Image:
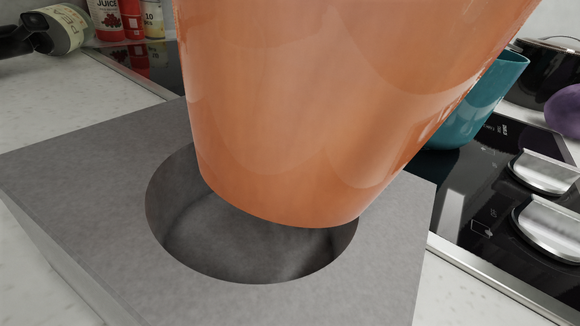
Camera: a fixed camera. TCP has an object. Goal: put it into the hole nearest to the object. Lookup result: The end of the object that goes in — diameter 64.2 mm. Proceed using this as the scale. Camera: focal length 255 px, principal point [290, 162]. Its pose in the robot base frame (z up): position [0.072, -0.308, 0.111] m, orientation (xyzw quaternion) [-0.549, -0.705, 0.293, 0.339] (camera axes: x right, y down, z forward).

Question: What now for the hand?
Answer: Tilt the object's back end 5° left and 11° towards the camera, pivoting on its bottom. Shift the object 7.3 mm left and 1.2 mm away from the camera. Then slide it straight in.
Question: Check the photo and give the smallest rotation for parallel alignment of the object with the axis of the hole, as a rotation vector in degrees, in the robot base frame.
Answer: [4, 12, 0]
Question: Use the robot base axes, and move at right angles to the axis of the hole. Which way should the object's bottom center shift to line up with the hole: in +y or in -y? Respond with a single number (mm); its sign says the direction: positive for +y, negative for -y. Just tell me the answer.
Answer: -7.4
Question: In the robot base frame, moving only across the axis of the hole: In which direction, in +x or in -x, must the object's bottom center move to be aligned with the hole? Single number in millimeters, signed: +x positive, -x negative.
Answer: -0.3
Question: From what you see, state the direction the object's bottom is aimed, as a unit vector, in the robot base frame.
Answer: [0.20, -0.07, -0.98]
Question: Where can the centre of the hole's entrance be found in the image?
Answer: [259, 184]
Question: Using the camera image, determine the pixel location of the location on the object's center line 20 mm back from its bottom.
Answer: [303, 110]
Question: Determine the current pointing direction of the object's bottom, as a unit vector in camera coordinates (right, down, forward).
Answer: [-0.26, 0.87, 0.42]
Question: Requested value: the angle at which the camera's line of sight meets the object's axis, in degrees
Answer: 62
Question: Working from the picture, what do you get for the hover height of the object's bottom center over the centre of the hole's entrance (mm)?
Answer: 7.3
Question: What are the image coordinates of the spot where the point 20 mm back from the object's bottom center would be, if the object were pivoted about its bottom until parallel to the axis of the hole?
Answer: [296, 113]
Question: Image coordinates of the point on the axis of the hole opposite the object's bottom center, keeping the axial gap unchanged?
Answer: [261, 167]
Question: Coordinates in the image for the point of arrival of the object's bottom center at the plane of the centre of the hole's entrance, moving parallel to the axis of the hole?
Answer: [281, 190]
